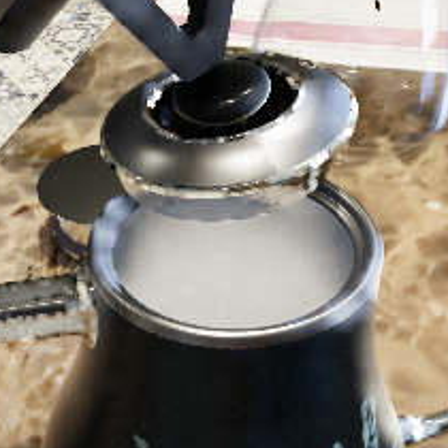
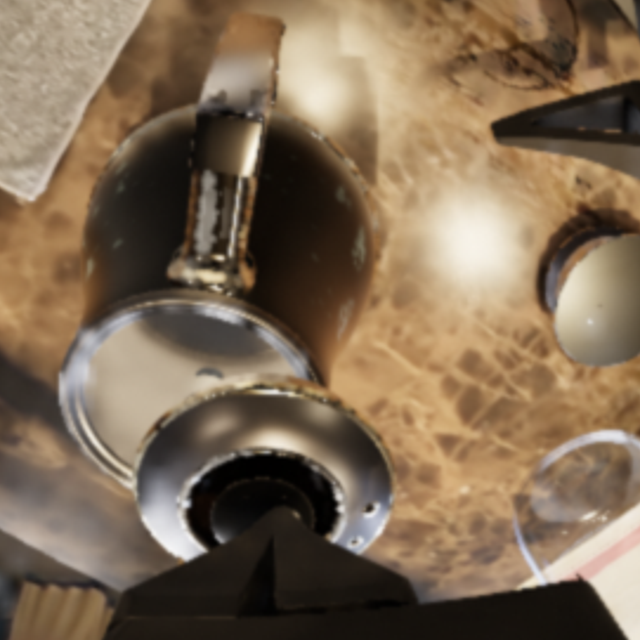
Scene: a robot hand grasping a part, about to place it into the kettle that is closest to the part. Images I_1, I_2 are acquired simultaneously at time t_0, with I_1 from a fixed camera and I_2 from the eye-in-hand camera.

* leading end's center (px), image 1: (225, 156)
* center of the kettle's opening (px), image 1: (229, 236)
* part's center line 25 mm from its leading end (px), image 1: (220, 88)
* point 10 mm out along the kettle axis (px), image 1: (231, 211)
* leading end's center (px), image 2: (264, 467)
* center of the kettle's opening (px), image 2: (189, 419)
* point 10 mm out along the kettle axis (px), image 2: (185, 440)
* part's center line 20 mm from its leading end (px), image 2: (262, 510)
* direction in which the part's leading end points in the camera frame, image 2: [0.07, -0.50, 0.86]
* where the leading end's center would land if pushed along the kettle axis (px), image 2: (266, 440)
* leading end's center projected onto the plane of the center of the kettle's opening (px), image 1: (223, 188)

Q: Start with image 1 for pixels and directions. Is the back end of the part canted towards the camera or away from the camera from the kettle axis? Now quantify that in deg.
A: towards, 1°

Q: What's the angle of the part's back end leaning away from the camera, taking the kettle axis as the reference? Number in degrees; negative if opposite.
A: -1

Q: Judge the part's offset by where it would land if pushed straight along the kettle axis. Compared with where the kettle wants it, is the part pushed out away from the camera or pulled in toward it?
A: Pushed out

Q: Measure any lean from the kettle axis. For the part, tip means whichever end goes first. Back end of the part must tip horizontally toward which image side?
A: Right

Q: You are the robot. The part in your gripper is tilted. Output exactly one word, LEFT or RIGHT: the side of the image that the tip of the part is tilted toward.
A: RIGHT
